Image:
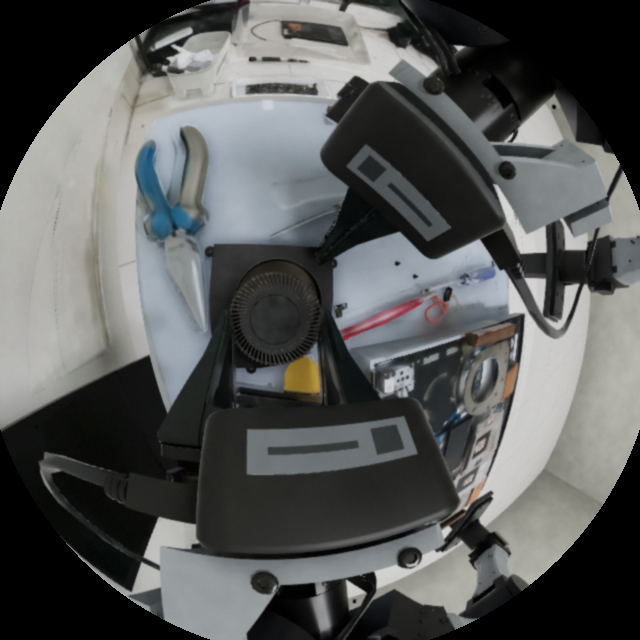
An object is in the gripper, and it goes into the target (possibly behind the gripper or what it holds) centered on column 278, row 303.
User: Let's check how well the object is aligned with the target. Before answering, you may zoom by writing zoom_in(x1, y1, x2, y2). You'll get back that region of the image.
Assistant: zoom_in(190, 230, 380, 420)
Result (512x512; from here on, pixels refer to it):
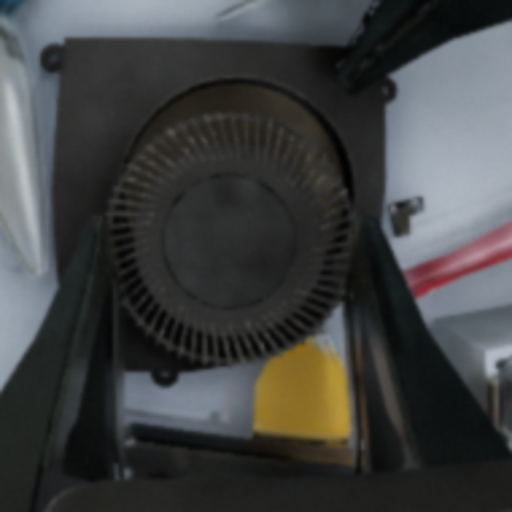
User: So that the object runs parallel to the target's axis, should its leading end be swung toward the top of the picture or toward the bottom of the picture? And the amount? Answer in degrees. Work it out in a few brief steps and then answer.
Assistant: Leading end at (229, 240)
10 mm back along its center line: (228, 244)
If it were straight, that would be at (233, 246)
The difference has a component of 2.3 px toward the top of the picture
At about 4.55 px/mm, that's 2.3 / 4.55 = 0.5 mm
Its tail end leans asin(0.5 / 10) = 3° that way, so its leading end points toward the bottom of the picture
Answer: up, 3°
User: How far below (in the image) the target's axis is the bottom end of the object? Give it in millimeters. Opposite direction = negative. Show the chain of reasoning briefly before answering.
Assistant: Leading end at (229, 240), target at (239, 197)
Gap along the axis ≈ 12.8 mm
Pushed straight in, it lands at (226, 233)
Its miss has a component of 35.9 px toward the bottom of the picture
Scale that way ≈ 3.94 px/mm
Offset = 35.9 / 3.94 = 9.1 mm
Answer: 9.1
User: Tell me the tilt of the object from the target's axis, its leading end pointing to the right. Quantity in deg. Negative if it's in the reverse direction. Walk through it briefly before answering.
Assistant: Leading end at (229, 240)
10 mm back along its center line: (228, 244)
If it were straight, that would be at (233, 246)
The difference has a component of 5.1 px to the left
At about 4.55 px/mm, that's 5.1 / 4.55 = 1.1 mm
Its tail end leans asin(1.1 / 10) = 6° that way, so its leading end points to the right
Answer: 6
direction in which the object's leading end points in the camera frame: [-0.15, -0.09, 0.98]
